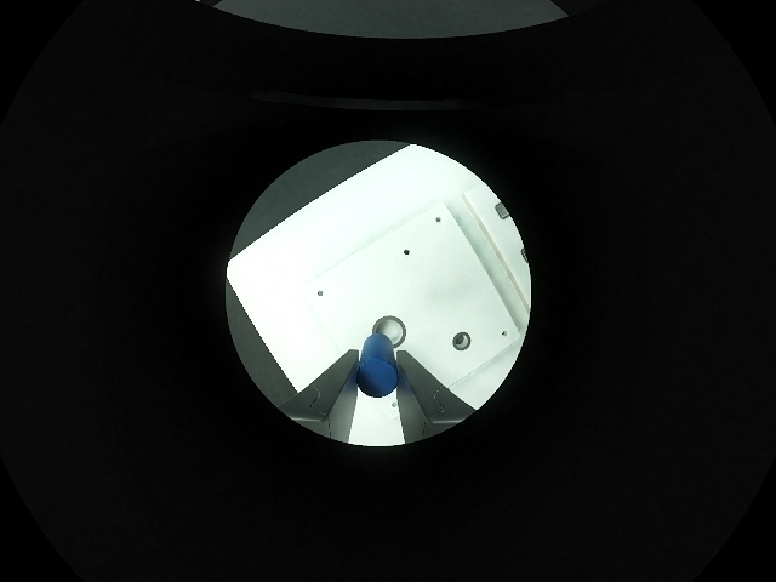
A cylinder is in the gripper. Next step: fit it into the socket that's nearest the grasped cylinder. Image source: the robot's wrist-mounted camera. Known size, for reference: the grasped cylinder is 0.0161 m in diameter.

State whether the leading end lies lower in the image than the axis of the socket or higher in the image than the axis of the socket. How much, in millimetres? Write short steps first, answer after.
Leading end at x=378, y=347, socket at x=389, y=332
Gap along the axis ≈ 31.9 mm
Pushed straight in, it lands at x=378, y=336
Its miss has a component of 3.5 px down in the image
Scale that way ≈ 1.51 px/mm
Offset = 3.5 / 1.51 = 2.3 mm
So: lower, 2.3 mm
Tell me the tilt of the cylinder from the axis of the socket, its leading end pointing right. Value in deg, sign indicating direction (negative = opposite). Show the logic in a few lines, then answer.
Leading end at x=378, y=347
30 mm back along its center line: x=377, y=364
If it were straight, that would be at x=377, y=363
The difference has a component of 0.1 px right
At about 2.28 px/mm, that's 0.1 / 2.28 = 0.0 mm
Its back end leans asin(0.0 / 30) = 0° that way
So: 0
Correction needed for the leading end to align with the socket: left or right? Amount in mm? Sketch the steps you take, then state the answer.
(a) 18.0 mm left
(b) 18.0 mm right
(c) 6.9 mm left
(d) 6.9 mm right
Leading end at x=378, y=347, socket at x=389, y=332
Gap along the axis ≈ 31.9 mm
Pushed straight in, it lands at x=378, y=336
Its miss has a component of 10.7 px left
Scale that way ≈ 1.55 px/mm
Offset = 10.7 / 1.55 = 6.9 mm
So: d
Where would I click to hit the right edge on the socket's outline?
x=402, y=332
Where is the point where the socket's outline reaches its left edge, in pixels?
x=375, y=332
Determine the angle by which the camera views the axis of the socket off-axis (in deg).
11°
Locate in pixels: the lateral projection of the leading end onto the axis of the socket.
x=390, y=343
